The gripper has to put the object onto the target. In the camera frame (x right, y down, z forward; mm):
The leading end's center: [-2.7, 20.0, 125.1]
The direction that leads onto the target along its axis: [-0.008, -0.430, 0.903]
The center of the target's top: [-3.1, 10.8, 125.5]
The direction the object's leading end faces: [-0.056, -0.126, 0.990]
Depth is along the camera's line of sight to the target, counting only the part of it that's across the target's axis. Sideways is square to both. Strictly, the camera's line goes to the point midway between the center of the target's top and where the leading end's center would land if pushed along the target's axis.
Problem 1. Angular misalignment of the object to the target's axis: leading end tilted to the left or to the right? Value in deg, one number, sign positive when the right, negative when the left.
-2
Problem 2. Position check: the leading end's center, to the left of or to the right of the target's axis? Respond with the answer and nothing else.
right
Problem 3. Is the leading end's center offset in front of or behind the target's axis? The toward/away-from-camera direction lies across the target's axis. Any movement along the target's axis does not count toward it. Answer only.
behind
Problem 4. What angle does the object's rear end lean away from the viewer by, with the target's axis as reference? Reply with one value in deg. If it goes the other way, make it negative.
-18
